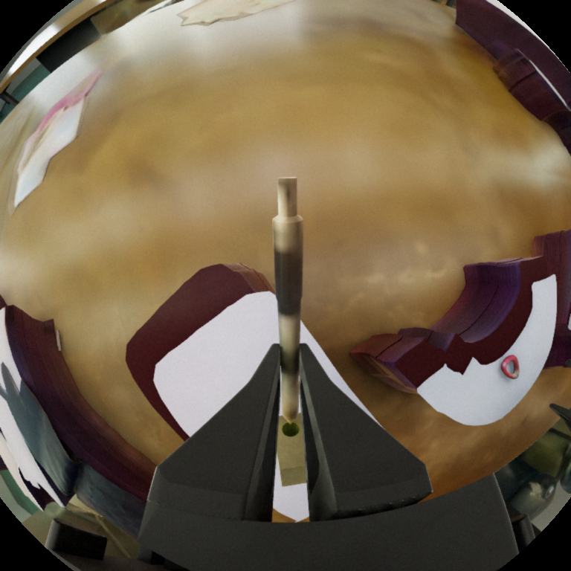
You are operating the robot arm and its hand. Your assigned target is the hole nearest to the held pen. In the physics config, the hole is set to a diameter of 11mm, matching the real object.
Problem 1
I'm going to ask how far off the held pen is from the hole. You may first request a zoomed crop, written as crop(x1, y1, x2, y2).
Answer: crop(240, 350, 340, 450)
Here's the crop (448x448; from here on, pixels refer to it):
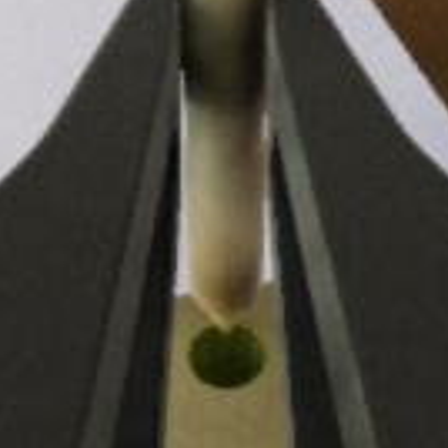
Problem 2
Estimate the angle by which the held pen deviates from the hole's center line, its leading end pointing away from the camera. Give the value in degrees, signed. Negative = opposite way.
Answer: 1
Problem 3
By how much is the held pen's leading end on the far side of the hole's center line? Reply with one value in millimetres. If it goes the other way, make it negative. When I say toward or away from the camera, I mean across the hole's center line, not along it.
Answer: 4
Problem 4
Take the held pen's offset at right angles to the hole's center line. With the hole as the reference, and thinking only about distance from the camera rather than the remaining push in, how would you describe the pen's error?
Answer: Further from the camera than the target
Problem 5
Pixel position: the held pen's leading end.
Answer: (226, 330)
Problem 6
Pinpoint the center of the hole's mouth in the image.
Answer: (227, 355)
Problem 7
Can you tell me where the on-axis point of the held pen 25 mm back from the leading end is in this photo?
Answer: (225, 239)
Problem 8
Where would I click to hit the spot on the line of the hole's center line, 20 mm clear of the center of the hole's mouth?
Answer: (226, 284)
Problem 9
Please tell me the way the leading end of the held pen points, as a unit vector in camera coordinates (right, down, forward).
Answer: [0.02, 0.87, 0.49]
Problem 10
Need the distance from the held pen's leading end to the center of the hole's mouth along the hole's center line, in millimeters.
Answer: 1
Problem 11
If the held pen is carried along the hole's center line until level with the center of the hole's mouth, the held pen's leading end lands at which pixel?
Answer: (226, 332)
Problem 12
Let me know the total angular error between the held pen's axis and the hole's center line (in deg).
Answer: 1
